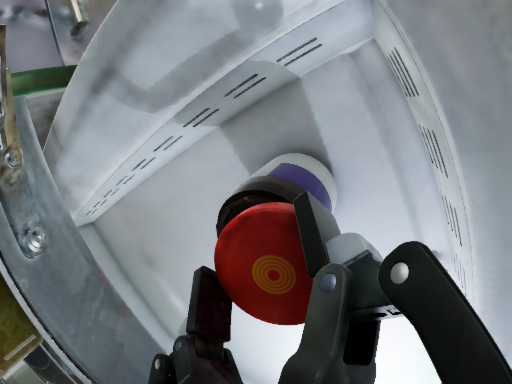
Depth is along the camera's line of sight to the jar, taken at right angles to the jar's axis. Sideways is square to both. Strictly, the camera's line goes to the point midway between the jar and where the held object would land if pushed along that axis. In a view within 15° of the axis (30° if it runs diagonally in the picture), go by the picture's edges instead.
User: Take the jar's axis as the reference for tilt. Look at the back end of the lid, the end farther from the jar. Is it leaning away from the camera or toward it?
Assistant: Toward it
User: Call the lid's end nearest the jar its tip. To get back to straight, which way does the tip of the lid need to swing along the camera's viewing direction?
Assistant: Toward the camera
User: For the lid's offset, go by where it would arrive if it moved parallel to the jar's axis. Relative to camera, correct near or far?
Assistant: Far
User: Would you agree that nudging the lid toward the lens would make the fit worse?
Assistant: Yes
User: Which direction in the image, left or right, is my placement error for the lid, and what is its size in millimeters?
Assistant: Right, 15.5 mm
